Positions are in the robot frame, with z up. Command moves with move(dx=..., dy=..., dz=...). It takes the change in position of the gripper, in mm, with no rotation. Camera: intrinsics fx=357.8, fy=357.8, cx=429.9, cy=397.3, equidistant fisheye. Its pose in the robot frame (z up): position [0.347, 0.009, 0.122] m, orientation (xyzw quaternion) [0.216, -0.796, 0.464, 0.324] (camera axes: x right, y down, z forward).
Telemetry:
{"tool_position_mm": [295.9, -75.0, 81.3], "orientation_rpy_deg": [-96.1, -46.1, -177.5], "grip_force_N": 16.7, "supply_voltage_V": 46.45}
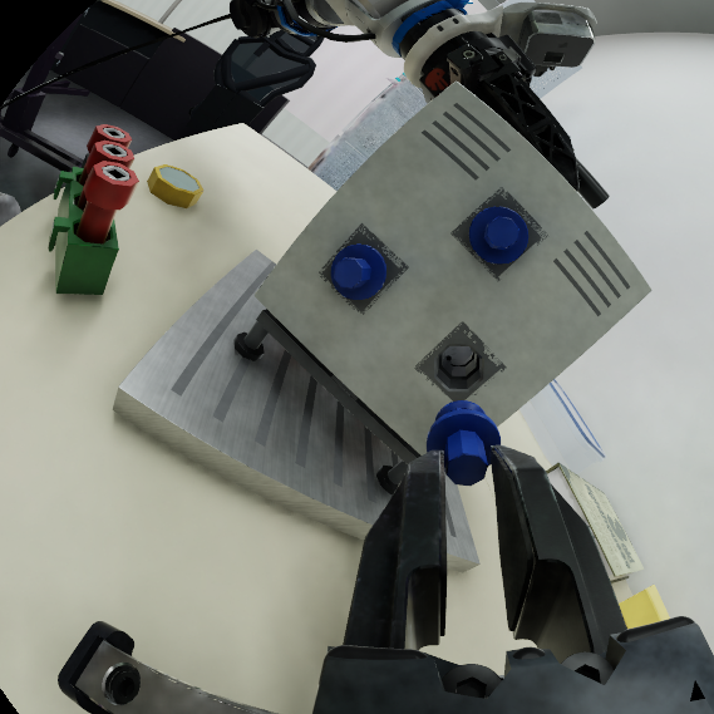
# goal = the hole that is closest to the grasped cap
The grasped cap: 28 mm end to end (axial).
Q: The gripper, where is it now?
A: [295.9, -75.0, 81.3]

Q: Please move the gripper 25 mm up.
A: move(dx=0.0, dy=0.0, dz=25.0)

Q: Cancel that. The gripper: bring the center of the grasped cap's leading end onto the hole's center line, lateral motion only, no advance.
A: move(dx=7.6, dy=-1.3, dz=5.6)
